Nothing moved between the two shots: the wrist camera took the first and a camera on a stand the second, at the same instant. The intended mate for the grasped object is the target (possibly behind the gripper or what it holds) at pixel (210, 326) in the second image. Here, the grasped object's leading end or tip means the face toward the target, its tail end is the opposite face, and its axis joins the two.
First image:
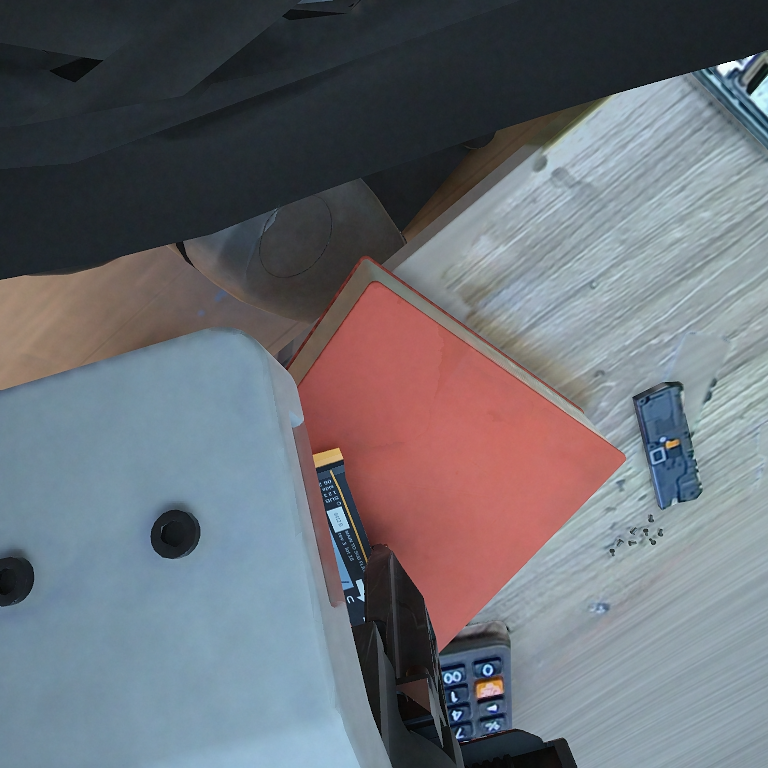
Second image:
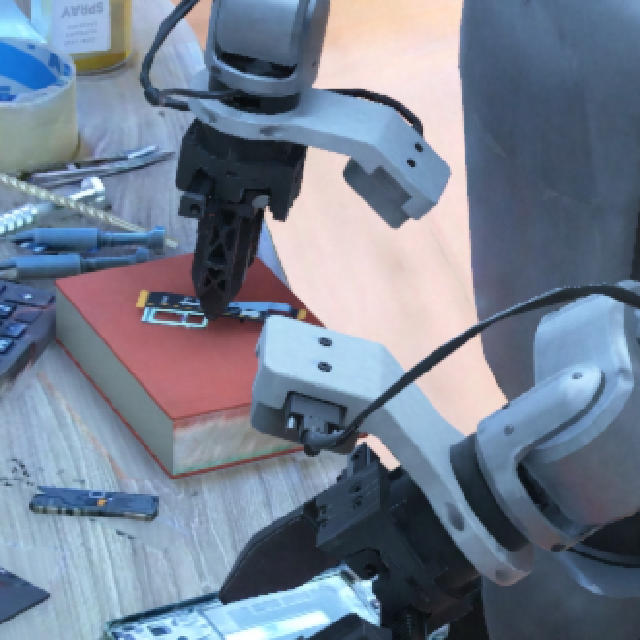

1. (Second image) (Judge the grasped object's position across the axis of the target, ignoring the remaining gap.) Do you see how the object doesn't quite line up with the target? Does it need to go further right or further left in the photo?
It needs to go further left.
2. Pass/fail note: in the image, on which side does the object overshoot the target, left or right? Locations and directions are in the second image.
Right
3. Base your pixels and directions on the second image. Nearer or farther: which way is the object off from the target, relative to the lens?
Farther
